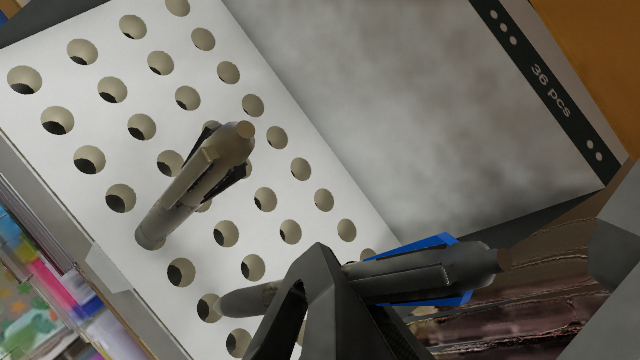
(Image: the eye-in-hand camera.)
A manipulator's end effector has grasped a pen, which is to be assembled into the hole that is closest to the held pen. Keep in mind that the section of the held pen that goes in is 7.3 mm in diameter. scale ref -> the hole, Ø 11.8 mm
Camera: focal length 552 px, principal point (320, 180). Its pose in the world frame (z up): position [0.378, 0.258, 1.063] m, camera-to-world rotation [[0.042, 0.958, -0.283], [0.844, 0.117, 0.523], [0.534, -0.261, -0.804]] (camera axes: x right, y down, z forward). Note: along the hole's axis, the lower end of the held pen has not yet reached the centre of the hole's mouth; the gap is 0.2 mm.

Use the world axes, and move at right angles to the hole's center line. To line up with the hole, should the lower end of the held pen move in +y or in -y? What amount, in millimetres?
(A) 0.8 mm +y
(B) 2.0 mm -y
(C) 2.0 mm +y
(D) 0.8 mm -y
B
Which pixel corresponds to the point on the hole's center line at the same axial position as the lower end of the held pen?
(211, 308)
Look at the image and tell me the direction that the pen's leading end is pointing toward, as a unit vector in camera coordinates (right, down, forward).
[-0.56, 0.25, 0.79]
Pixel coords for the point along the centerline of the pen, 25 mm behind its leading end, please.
(243, 302)
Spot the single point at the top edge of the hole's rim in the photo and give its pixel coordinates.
(208, 293)
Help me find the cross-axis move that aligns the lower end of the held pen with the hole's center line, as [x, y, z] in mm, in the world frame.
[0.3, -2.0, 0.0]
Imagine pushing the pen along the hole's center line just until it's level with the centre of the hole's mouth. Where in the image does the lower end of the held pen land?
(215, 307)
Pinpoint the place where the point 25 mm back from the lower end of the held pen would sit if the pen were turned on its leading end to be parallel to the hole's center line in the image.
(241, 302)
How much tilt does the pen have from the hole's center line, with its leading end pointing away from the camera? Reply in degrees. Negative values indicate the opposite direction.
-1
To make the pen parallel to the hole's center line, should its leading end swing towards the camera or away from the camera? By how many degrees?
1° away
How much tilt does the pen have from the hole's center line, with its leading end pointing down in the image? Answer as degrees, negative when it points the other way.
-1
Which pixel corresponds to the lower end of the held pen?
(215, 307)
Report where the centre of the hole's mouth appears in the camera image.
(210, 308)
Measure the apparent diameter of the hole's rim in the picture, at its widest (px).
30
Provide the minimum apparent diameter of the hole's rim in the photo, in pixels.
28
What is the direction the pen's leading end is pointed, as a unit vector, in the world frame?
[-0.01, -0.03, -1.00]
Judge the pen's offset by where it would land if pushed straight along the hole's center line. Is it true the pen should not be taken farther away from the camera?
Yes
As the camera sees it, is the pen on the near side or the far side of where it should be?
the far side
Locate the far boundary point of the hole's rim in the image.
(224, 305)
